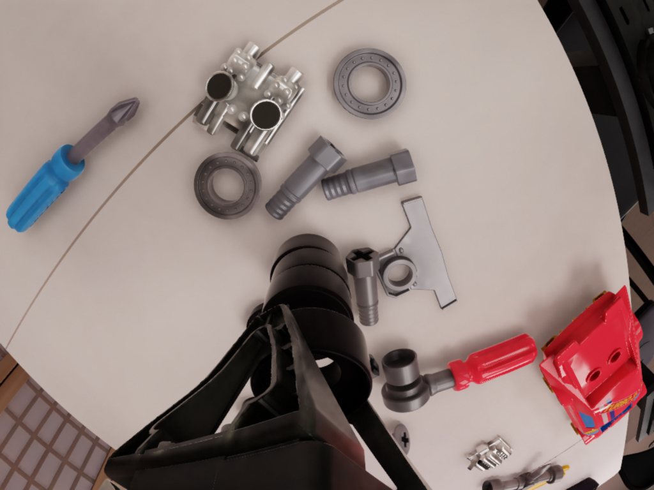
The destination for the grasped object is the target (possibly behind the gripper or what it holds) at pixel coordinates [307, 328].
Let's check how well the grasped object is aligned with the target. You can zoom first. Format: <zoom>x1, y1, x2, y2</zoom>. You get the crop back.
<zoom>230, 180, 430, 380</zoom>
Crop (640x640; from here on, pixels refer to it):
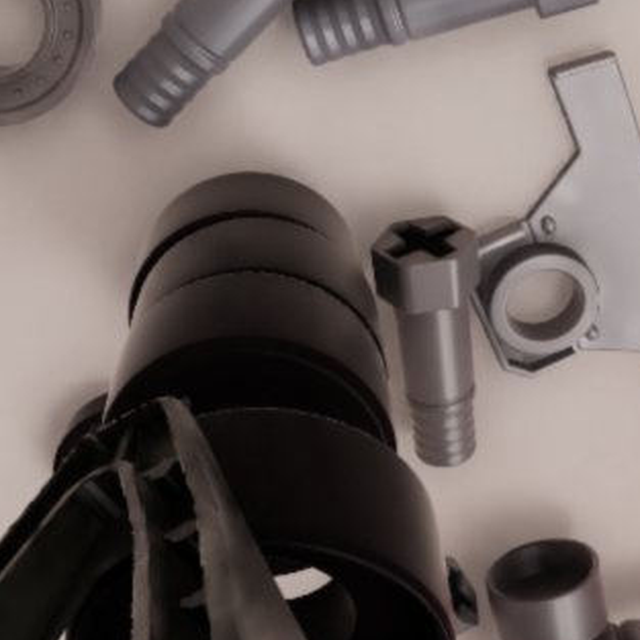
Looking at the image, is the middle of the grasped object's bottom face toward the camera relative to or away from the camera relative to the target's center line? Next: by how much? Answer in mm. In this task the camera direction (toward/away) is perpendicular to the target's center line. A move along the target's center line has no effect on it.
Toward, 5 mm
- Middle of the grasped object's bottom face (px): [263, 535]
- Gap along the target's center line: 20 mm
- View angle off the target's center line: 36°
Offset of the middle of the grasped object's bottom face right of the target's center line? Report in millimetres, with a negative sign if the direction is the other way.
2
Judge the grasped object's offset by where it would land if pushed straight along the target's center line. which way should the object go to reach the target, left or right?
left
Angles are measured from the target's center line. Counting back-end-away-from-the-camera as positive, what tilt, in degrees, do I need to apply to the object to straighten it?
-5 degrees
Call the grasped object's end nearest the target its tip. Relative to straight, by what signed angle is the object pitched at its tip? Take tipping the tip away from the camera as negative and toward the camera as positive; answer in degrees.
+5°
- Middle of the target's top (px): [247, 473]
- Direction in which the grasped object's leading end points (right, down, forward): [-0.02, -0.45, 0.89]
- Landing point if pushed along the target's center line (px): [264, 447]
